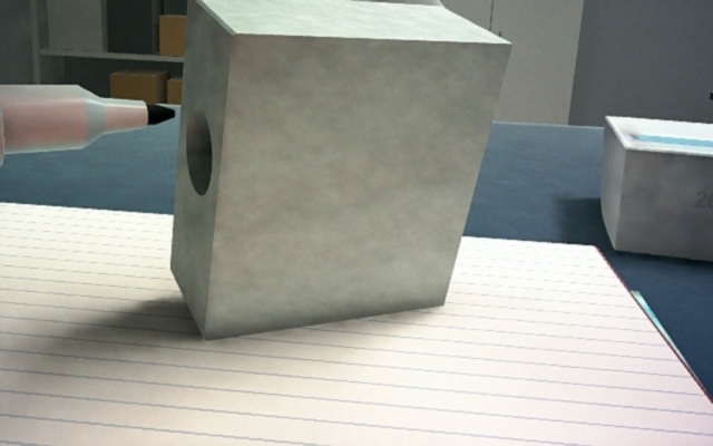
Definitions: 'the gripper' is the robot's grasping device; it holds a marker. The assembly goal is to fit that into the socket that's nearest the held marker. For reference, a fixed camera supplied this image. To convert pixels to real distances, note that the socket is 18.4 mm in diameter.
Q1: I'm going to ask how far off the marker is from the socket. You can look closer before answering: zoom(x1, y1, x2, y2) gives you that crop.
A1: zoom(0, 0, 320, 320)
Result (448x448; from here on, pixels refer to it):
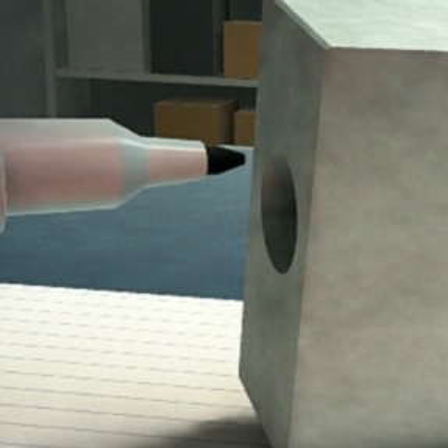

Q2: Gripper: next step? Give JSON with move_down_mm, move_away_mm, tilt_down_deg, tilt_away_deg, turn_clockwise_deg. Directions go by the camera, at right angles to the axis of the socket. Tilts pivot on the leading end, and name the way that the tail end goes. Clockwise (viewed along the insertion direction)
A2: {"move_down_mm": 7.7, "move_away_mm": 5.8, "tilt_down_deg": -1, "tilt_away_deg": 4, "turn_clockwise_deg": 0}

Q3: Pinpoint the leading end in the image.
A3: [243, 158]

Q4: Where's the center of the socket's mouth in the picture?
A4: [278, 211]

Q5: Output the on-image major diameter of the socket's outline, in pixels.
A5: 125 px

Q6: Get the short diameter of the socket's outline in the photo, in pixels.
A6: 36 px

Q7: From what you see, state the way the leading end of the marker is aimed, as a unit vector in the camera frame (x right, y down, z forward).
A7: [0.85, -0.11, 0.52]

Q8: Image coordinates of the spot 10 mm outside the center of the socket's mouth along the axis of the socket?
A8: [210, 214]

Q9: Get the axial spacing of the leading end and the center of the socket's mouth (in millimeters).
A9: 6.3 mm

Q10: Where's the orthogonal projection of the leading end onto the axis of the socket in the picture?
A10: [236, 213]

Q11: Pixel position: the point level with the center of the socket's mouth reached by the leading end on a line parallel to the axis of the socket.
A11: [287, 158]
